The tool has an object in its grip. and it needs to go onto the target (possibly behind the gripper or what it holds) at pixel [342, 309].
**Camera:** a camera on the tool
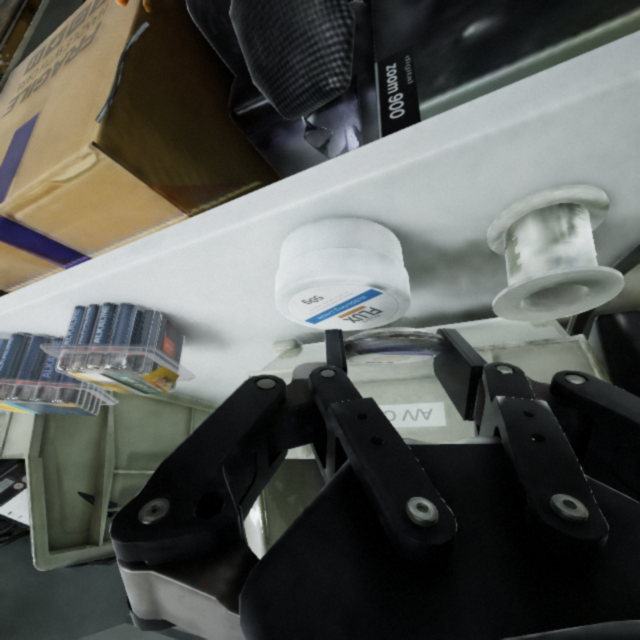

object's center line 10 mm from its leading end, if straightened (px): (390, 356)
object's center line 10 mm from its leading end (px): (390, 357)
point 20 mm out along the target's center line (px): (343, 353)
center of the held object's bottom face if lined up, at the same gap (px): (343, 333)

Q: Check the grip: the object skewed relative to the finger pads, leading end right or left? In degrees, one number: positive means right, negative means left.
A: -0.3
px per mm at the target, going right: 2.3
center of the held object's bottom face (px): (389, 333)
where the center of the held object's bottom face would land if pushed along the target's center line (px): (388, 309)
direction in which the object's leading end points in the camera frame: [-0.02, -0.97, 0.25]

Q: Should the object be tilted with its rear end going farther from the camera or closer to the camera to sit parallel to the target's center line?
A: closer

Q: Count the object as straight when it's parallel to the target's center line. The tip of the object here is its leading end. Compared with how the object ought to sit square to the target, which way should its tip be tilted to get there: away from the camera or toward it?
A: Away from the camera
